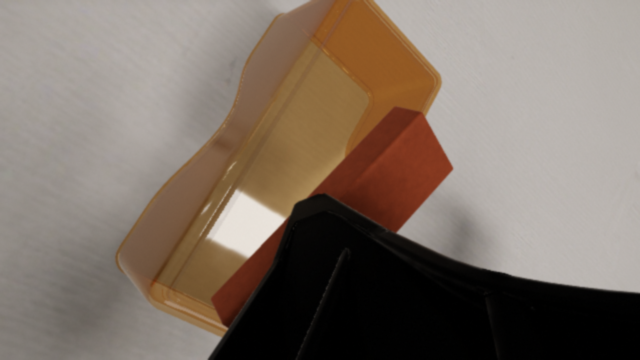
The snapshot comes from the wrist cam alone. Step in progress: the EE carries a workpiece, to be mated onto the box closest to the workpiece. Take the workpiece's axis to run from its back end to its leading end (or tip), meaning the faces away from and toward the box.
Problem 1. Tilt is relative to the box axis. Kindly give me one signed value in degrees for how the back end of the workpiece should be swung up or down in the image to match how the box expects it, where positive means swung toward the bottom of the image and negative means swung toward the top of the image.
-14.8°

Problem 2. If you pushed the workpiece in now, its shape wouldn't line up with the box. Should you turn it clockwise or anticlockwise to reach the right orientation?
Turn it anticlockwise.

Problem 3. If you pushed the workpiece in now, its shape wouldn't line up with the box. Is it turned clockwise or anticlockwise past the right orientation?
It's turned clockwise past it.

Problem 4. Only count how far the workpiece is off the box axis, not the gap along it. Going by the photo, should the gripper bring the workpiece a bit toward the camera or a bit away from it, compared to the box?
A bit away from the camera, 9 mm.

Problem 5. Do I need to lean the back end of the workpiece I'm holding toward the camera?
Yes.

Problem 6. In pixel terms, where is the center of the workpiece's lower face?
(328, 221)

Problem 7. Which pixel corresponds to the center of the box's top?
(328, 169)

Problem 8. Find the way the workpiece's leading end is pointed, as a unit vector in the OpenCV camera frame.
[-0.49, -0.30, 0.82]

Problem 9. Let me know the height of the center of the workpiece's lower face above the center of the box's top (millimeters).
19

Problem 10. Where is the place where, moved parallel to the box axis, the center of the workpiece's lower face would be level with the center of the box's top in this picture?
(304, 215)

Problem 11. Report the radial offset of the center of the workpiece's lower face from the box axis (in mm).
22
